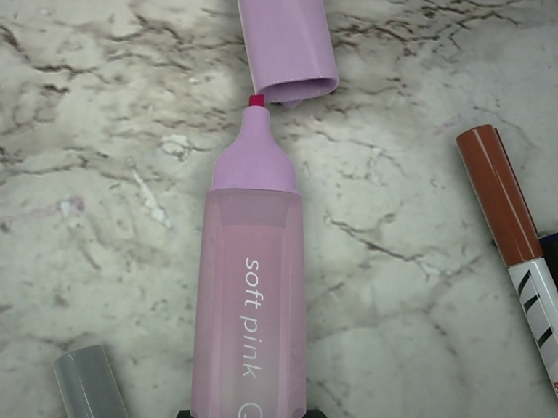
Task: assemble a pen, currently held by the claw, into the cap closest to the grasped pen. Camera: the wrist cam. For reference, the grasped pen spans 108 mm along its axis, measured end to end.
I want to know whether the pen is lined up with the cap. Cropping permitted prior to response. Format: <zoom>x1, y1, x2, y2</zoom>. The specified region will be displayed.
<zoom>100, 0, 360, 260</zoom>
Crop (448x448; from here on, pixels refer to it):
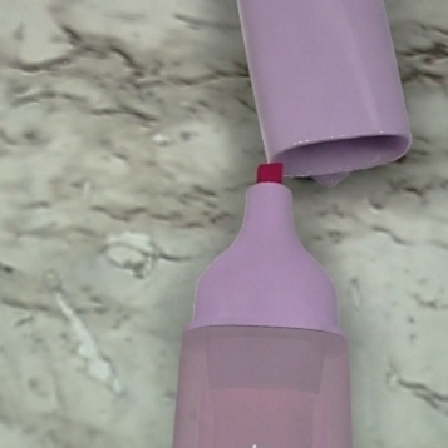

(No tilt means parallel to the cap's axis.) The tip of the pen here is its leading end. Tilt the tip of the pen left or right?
Left

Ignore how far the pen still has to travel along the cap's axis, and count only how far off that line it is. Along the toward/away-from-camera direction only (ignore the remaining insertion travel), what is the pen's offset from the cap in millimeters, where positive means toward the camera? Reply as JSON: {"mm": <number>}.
{"mm": 5}

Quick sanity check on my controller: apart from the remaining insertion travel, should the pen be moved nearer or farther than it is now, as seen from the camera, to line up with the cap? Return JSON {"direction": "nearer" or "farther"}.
{"direction": "farther"}

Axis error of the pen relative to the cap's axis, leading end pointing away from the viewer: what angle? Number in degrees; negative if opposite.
10.4

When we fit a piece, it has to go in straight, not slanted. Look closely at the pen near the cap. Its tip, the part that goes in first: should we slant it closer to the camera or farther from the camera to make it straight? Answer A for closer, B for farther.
A
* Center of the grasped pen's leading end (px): [270, 161]
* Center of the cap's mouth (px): [340, 155]
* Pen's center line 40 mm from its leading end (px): [264, 399]
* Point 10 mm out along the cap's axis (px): [352, 212]
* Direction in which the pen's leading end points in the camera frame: [0.01, -0.94, 0.35]
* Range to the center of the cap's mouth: 16.7 cm
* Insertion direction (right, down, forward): [-0.18, -0.97, 0.18]
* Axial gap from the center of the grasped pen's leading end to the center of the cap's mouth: 0.000 m
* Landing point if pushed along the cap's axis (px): [269, 159]
